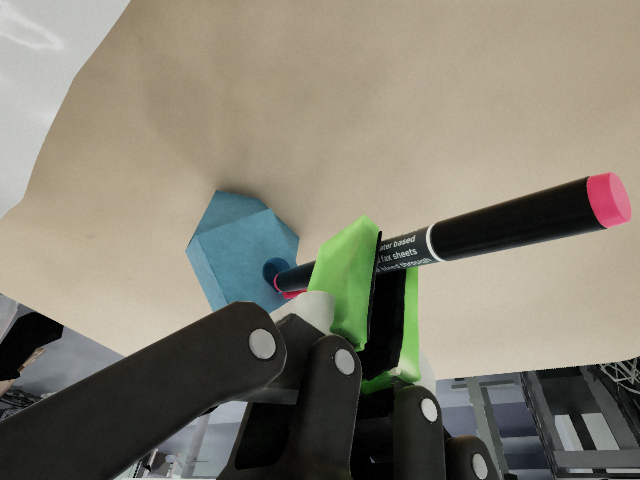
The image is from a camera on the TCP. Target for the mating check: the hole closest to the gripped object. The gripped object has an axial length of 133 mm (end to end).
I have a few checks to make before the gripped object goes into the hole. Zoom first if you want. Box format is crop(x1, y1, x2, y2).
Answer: crop(230, 220, 350, 340)
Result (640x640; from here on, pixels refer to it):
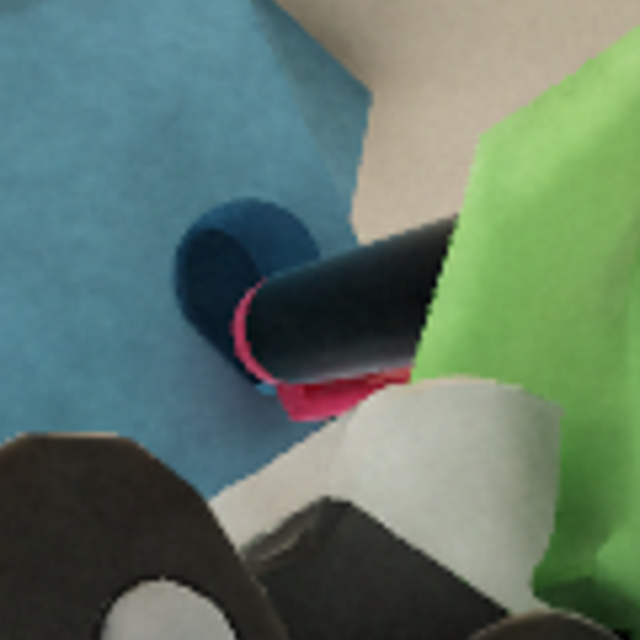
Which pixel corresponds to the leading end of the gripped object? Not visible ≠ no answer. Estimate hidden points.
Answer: [286, 347]
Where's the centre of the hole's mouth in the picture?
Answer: [258, 292]
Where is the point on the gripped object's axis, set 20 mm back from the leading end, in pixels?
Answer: [388, 323]
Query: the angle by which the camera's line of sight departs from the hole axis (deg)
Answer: 23°
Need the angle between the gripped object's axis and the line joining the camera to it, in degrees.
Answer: 26°
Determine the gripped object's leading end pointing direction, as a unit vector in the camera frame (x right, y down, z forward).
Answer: [-0.53, 0.22, 0.82]
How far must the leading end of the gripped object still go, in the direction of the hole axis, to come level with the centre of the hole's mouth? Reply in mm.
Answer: 2.3 mm
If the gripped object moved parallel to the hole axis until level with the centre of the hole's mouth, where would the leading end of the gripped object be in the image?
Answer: [277, 350]
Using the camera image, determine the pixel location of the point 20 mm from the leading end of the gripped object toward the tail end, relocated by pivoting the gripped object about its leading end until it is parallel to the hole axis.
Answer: [377, 322]
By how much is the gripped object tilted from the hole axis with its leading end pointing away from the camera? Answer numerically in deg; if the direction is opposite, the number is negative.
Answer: -3
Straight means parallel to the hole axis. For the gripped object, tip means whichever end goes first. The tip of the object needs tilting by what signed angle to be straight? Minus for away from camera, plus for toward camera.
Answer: -3°
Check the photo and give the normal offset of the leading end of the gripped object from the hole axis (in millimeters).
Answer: 5.8 mm
